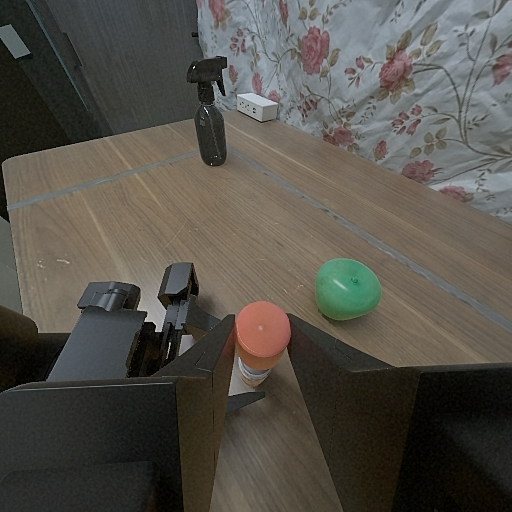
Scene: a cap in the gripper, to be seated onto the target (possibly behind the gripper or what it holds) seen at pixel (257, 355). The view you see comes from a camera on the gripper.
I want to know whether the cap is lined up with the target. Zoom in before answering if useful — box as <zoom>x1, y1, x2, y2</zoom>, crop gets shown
<zoom>220, 290, 320, 390</zoom>
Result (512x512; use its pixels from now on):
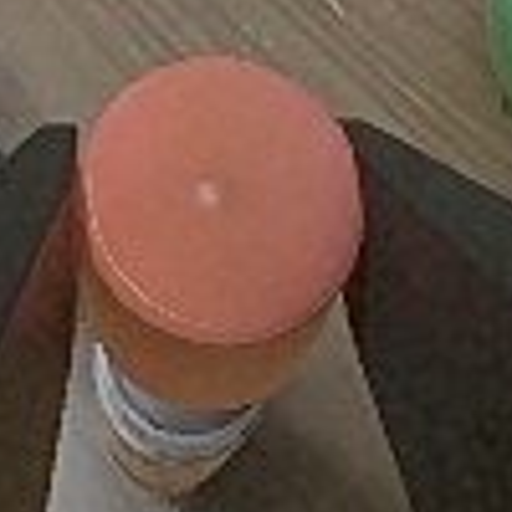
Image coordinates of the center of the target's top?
(190, 337)
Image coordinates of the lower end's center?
(204, 270)
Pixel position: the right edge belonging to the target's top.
(282, 337)
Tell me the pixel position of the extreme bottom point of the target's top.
(190, 445)
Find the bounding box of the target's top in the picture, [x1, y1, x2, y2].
[99, 241, 280, 444]
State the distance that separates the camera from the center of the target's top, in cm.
14.8 cm
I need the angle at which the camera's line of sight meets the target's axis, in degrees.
10°
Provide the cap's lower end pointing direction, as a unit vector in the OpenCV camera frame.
[-0.05, 0.67, 0.74]
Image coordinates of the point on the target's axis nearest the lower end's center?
(204, 287)
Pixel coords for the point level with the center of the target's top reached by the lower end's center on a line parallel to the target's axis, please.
(190, 323)
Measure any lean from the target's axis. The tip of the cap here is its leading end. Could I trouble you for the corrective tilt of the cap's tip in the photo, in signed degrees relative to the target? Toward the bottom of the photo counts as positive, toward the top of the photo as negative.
-5°
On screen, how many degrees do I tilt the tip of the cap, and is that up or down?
5°, up
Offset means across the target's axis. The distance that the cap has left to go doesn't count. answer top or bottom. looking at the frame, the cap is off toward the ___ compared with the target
top
